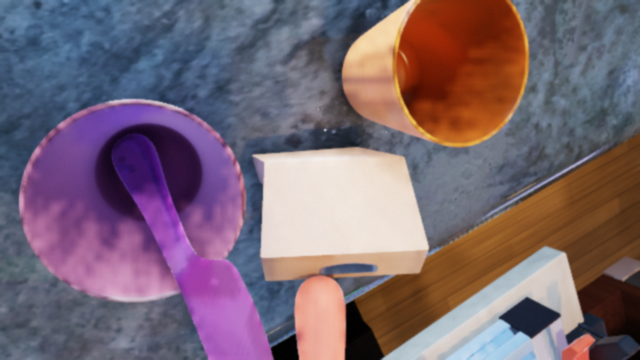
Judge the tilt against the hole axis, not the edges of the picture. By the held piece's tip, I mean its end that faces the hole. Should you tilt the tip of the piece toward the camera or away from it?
toward
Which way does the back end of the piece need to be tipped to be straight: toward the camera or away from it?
The back end needs to be tipped away from the camera.
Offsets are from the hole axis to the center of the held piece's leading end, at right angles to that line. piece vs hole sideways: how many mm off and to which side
14 mm, left
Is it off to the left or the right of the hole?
left
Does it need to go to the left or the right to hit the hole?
right
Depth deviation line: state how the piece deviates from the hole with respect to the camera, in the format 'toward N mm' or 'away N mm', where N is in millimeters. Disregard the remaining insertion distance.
away 4 mm
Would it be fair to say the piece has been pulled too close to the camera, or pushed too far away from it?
pushed
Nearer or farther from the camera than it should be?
farther
